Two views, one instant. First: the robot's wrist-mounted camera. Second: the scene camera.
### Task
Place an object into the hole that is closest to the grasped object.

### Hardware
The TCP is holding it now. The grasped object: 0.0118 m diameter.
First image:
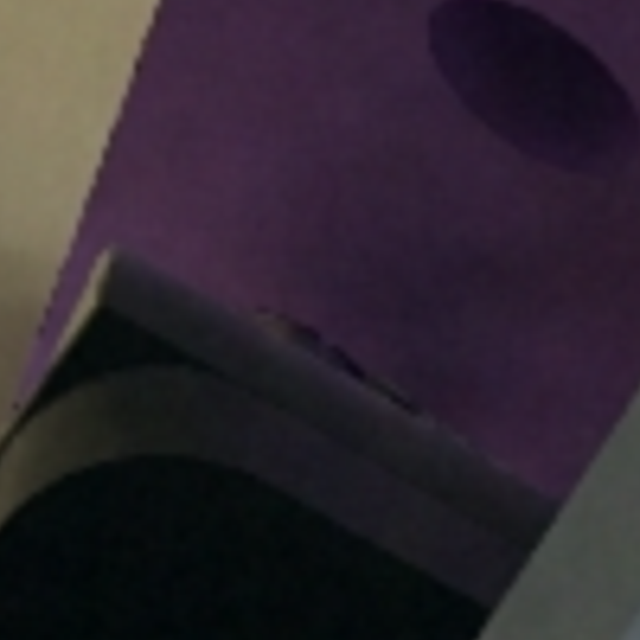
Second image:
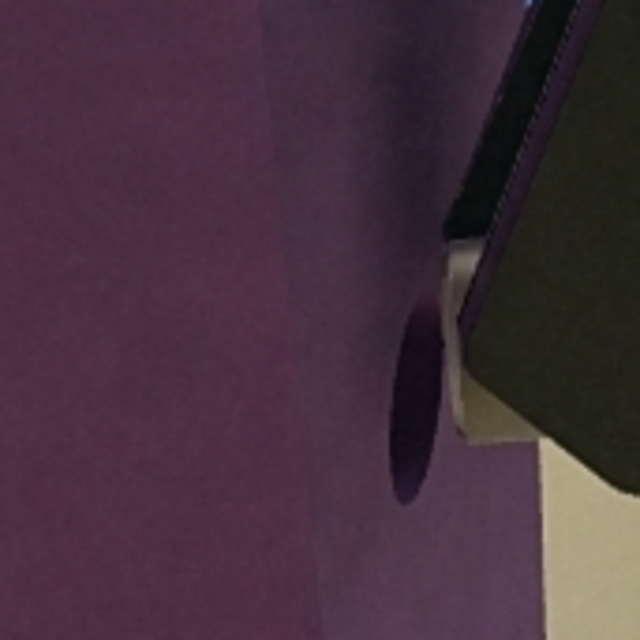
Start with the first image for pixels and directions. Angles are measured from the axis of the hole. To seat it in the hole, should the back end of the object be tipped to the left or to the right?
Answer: left
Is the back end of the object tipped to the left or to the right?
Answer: right
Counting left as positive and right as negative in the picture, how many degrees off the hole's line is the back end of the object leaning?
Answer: -14°
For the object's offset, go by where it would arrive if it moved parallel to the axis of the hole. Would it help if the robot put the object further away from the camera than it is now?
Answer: Yes
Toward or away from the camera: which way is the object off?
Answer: Toward the camera
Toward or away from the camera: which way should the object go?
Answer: Away from the camera
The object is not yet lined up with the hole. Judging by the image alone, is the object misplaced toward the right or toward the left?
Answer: Toward the left
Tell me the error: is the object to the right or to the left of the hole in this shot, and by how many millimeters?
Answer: To the left, 3.2 millimeters
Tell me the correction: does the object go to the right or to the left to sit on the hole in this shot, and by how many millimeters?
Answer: To the right, 3.2 millimeters
